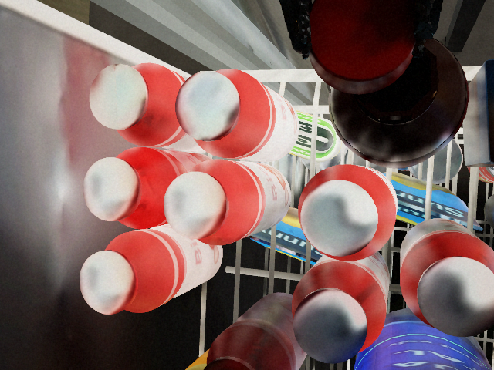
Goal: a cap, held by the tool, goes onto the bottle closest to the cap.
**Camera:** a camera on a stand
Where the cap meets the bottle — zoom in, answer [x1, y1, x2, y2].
[240, 0, 460, 220]
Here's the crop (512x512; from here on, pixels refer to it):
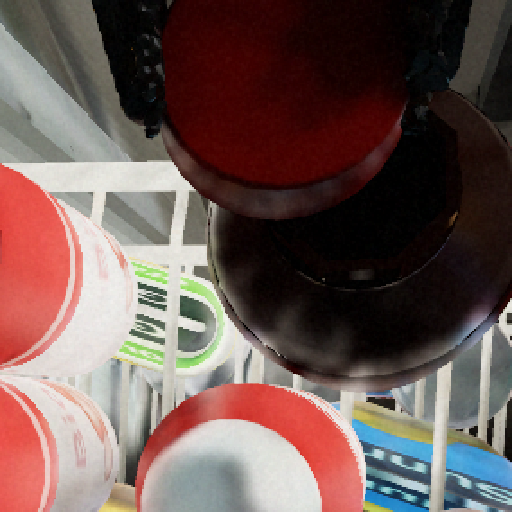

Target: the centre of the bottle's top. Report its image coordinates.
(360, 180)

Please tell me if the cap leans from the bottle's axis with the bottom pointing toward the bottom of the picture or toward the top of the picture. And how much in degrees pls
up, 1°

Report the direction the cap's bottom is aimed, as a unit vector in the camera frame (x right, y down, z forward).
[0.22, -0.04, 0.98]

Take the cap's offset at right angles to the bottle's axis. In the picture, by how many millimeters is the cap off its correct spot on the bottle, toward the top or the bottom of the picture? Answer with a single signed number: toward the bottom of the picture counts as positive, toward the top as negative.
-10.4 mm

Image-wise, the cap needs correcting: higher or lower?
Lower

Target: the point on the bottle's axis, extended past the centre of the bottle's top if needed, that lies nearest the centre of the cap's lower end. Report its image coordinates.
(360, 173)

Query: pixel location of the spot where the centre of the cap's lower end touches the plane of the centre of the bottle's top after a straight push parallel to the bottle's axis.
(283, 104)

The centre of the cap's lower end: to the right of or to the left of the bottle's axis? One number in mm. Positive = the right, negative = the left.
-9.6

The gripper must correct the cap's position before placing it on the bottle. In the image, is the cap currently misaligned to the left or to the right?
To the left

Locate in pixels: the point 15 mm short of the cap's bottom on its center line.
(282, 61)

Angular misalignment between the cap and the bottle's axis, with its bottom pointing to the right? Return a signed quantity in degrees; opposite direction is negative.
-5

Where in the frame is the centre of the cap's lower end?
(280, 95)

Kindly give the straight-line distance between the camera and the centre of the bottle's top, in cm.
15.4 cm
